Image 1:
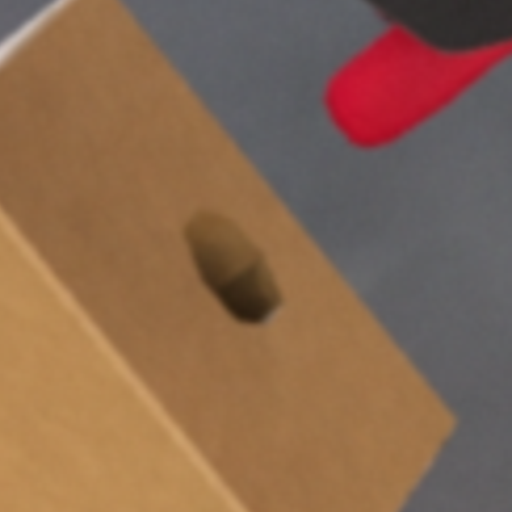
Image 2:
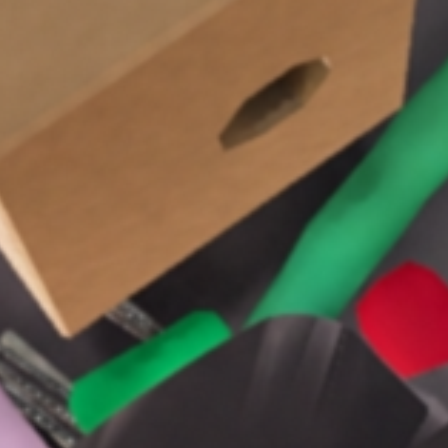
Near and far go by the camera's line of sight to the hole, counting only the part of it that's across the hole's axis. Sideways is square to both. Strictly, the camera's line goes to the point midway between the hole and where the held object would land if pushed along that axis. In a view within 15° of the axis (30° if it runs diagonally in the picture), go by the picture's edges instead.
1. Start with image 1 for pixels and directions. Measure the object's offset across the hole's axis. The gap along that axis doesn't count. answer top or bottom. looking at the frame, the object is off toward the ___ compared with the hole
top
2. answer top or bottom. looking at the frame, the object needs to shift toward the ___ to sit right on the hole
bottom
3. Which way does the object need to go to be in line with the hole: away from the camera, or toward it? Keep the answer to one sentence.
It needs to go away from the camera.
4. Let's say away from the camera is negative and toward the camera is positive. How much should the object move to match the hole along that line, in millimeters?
-2.8 mm
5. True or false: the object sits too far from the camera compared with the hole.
False
